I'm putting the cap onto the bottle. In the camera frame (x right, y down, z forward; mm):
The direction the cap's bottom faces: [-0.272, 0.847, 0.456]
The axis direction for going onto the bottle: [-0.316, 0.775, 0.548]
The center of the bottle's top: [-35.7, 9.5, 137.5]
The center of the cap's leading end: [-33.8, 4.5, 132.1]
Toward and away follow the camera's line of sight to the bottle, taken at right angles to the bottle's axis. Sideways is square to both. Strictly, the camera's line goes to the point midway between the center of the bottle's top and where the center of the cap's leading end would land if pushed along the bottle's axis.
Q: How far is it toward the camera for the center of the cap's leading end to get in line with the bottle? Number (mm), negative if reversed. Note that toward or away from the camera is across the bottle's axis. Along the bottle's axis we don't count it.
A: -1

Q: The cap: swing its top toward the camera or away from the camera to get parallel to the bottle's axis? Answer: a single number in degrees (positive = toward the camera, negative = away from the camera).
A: +6.8

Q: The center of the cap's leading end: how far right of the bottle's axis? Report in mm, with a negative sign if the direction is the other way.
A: -1

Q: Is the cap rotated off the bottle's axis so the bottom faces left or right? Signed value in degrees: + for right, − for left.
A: +2.1
